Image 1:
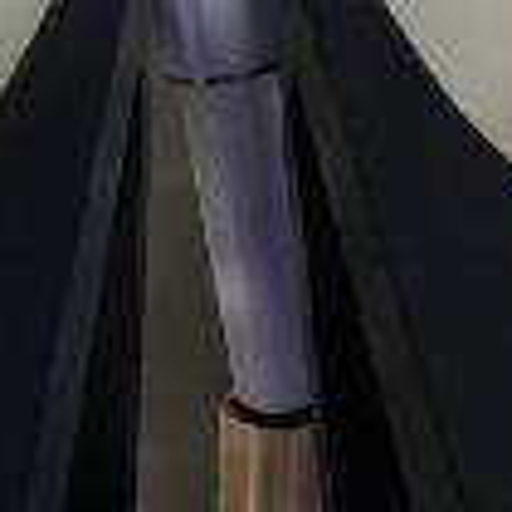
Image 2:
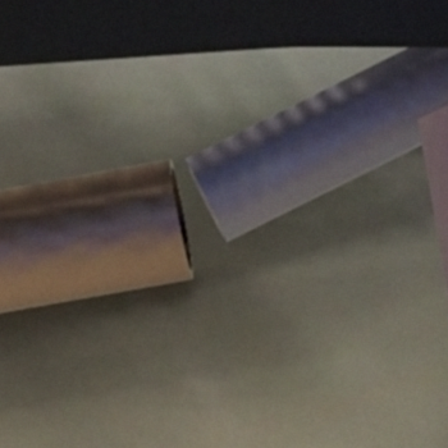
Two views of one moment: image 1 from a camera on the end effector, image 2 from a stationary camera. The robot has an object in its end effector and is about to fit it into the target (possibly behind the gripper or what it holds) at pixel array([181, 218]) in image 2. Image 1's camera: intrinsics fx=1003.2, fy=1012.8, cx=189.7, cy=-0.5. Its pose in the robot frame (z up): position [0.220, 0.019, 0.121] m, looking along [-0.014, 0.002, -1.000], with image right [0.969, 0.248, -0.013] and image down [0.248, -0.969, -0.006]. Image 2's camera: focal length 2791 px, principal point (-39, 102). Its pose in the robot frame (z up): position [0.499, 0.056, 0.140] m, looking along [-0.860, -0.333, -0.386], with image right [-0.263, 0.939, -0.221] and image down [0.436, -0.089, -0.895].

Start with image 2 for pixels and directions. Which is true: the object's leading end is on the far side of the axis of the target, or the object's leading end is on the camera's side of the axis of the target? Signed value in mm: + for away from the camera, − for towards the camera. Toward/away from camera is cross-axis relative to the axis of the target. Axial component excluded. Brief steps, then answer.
Image 2: leading end at (205, 200), target at (181, 218)
Image 1: leading end at (280, 384), target at (279, 405)
Let g be the gap along the axis, d the offset away from image 2's camera, and s the offset downward in image 2
s ≈ -1.4 mm
In image 2 it looks 2.9 mm out along the axis: 1.0 g + 0.06 d = 2.9
In image 1 it looks 0.1 mm across the axis (right is positive): -0.93 d + 0.36 s = 0.1
Solving: g = 2.9 mm, d = -0.6 mm
Final answer: -0.6

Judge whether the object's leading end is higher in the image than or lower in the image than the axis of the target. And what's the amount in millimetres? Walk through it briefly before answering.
Leading end at (205, 200), target at (181, 218)
Gap along the axis ≈ 2.9 mm
Pushed straight in, it lands at (178, 205)
Its miss has a component of 13.5 px up in the image
Scale that way ≈ 9.29 px/mm
Offset = 13.5 / 9.29 = 1.5 mm
Final answer: Higher, 1.5 mm

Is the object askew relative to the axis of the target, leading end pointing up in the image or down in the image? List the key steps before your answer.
Leading end at (205, 200)
20 mm back along its center line: (372, 118)
If it were straight, that would be at (390, 167)
The difference has a component of 51.9 px up in the image
At about 9.36 px/mm, that's 51.9 / 9.36 = 5.5 mm
Its back end leans asin(5.5 / 20) = 16° that way, so its leading end points down in the image
Final answer: Down

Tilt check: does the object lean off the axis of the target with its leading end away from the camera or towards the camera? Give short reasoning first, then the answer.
If it were straight, the object would be seen about 87° from end-on
It's seen about 92° from end-on
Its back end leans 92 - 87 = 5° away from the camera, so its leading end points towards the camera
Final answer: Towards
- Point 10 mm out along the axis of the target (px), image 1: (281, 316)
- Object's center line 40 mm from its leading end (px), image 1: (218, 37)
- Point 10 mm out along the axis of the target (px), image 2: (273, 202)
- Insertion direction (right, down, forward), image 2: [-0.97, 0.18, 0.13]
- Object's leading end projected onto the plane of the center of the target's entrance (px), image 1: (280, 411)

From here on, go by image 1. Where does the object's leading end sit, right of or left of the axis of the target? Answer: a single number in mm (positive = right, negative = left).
0.1
